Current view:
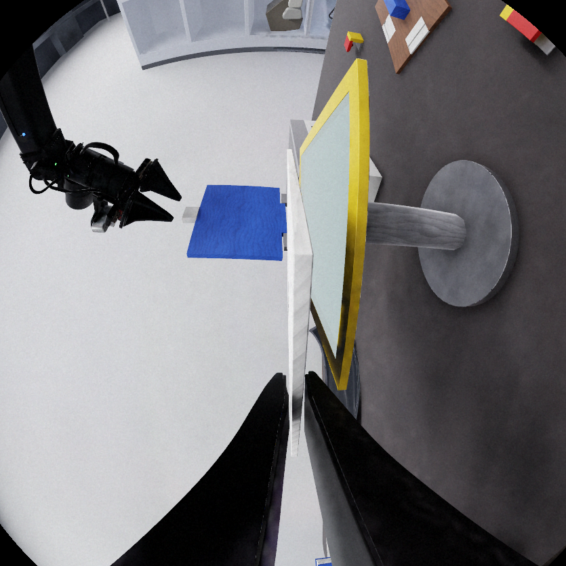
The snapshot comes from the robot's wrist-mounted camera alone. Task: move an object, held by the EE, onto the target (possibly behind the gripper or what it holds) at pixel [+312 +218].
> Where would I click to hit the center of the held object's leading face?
(294, 276)
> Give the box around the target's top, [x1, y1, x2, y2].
[297, 56, 356, 392]
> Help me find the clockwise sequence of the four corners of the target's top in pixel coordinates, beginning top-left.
(356, 56), (338, 392), (297, 275), (299, 148)
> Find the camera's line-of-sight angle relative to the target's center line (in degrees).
81°
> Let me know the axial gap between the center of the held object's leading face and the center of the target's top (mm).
10.9 mm
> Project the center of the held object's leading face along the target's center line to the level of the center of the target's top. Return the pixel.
(316, 276)
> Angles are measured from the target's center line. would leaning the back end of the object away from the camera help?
no
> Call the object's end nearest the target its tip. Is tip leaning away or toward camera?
toward
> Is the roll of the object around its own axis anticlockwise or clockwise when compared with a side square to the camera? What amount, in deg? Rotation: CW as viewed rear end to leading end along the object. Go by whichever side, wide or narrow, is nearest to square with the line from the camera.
clockwise, 35°
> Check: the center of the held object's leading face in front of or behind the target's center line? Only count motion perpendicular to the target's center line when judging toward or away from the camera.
in front
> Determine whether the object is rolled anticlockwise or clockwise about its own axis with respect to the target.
clockwise
